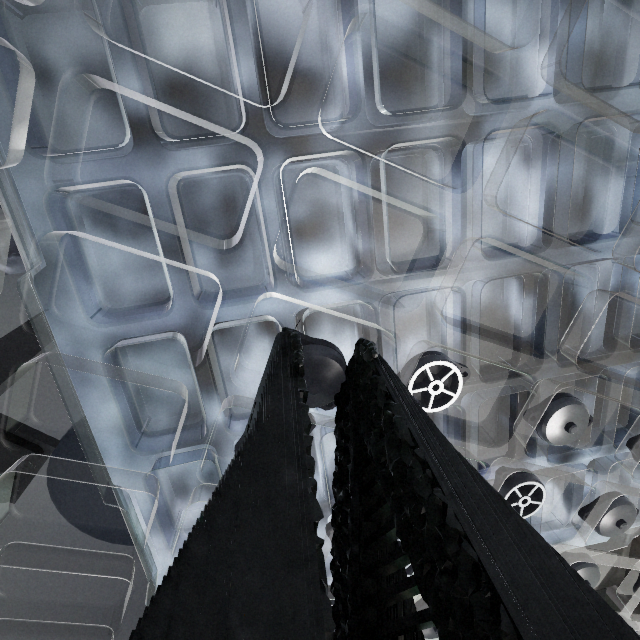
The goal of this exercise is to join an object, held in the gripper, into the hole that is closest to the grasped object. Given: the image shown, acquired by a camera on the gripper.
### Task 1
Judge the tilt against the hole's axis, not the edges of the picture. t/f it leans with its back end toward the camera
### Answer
false

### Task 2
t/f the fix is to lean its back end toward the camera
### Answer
true

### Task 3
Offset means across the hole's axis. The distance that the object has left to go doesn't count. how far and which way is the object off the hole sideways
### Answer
2.9 mm left

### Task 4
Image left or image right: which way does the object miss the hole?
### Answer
Image left

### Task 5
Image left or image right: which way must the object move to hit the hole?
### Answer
Image right

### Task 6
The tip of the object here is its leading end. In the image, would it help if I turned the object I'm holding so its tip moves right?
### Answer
No

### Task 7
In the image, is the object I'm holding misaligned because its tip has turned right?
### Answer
Yes
